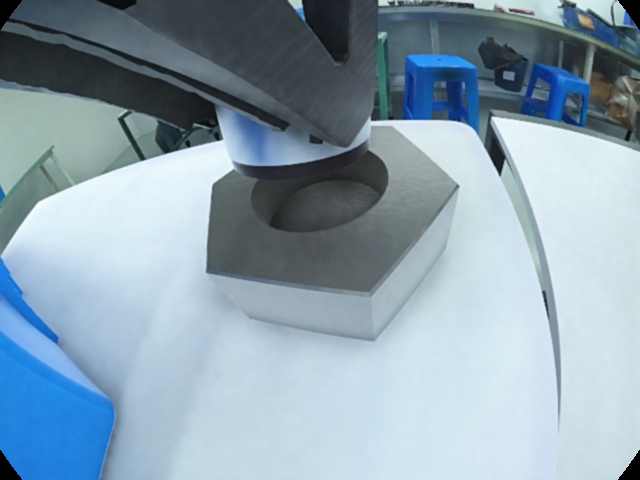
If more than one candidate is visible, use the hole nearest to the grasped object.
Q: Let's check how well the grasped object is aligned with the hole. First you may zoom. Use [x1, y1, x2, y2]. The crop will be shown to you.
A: [210, 0, 520, 310]
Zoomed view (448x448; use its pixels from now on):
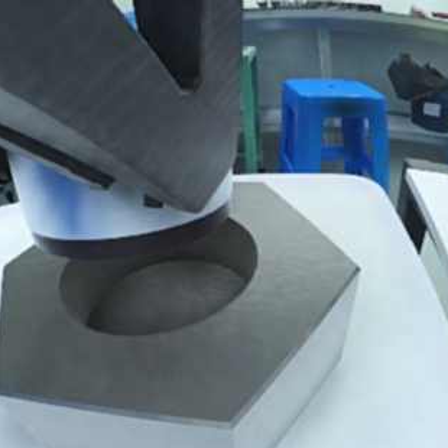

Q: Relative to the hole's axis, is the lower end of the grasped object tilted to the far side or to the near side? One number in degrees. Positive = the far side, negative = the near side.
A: -6

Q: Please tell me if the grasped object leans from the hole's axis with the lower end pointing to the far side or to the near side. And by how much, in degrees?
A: Near side, 6°

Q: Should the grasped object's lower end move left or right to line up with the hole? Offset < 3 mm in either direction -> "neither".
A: neither

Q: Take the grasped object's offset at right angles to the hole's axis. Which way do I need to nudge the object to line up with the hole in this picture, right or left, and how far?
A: Right, 2.0 mm

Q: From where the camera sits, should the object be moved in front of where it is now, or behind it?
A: in front

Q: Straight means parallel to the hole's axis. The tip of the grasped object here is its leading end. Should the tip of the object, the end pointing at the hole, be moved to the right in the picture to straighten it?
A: Yes
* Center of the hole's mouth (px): [154, 259]
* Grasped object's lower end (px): [129, 210]
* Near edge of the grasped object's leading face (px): [142, 255]
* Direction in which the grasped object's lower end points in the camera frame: [0.11, 0.74, 0.67]
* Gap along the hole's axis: 10.8 mm
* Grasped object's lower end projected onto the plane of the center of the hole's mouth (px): [143, 259]
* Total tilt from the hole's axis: 9°
